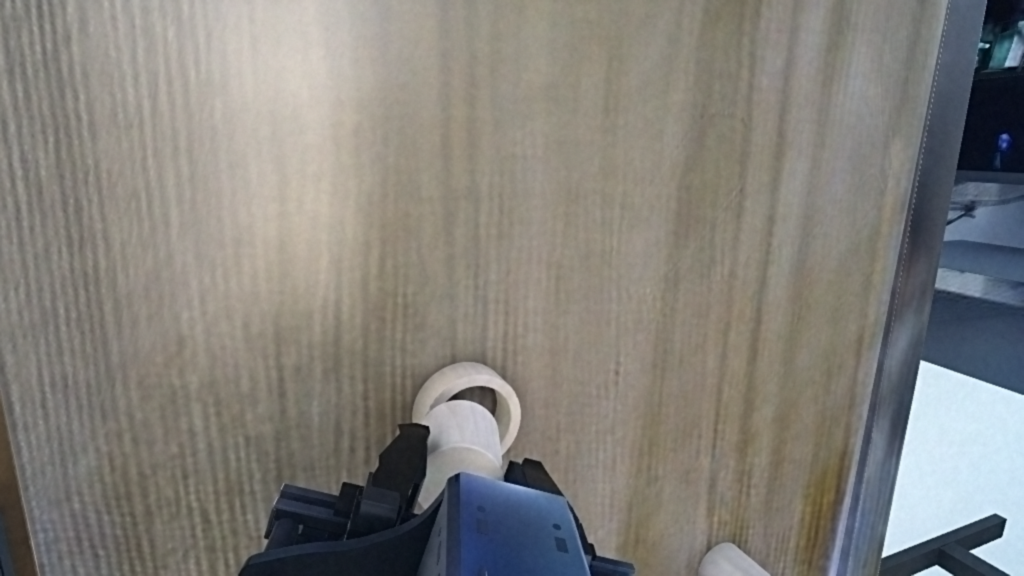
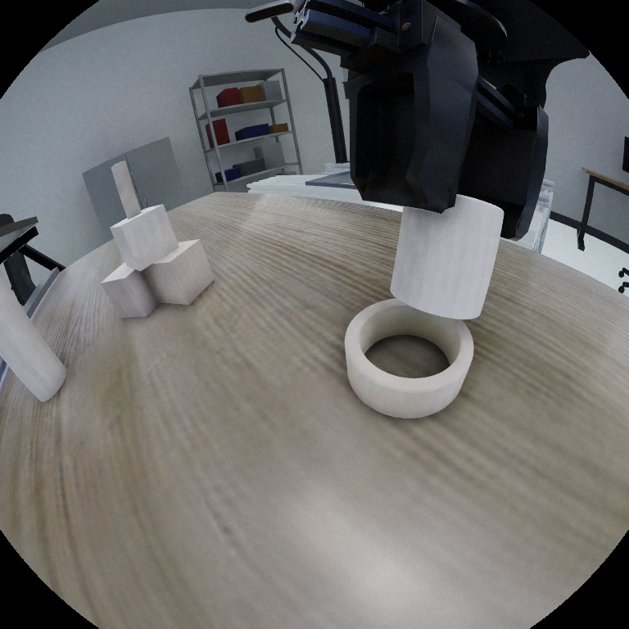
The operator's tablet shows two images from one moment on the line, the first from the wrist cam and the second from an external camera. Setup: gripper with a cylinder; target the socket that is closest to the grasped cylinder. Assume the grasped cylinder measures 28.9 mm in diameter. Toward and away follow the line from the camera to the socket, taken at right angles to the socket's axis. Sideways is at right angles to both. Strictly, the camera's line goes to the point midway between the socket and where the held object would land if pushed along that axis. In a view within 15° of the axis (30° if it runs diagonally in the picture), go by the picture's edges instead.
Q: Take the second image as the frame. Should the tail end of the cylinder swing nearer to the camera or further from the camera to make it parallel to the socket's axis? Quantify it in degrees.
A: nearer, 18°
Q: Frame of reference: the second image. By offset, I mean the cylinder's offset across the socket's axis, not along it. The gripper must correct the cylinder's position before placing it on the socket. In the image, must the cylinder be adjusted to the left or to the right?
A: To the left
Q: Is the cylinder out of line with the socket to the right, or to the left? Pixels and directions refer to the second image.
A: right
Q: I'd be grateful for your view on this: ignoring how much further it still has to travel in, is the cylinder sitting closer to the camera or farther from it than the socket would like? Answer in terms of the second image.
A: farther
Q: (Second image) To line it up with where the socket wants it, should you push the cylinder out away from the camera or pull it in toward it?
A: Pull in
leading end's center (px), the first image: (459, 435)
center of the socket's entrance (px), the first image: (473, 424)
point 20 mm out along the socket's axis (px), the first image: (493, 449)
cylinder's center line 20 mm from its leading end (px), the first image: (459, 466)
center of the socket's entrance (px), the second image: (410, 335)
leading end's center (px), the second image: (435, 299)
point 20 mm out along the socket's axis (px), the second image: (416, 279)
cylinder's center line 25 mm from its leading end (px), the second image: (452, 216)
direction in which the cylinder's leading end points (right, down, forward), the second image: [-0.08, 0.91, 0.41]
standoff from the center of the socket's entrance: 9.6 mm
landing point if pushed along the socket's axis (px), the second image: (431, 323)
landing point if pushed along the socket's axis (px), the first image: (450, 423)
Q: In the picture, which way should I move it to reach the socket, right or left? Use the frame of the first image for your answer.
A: right
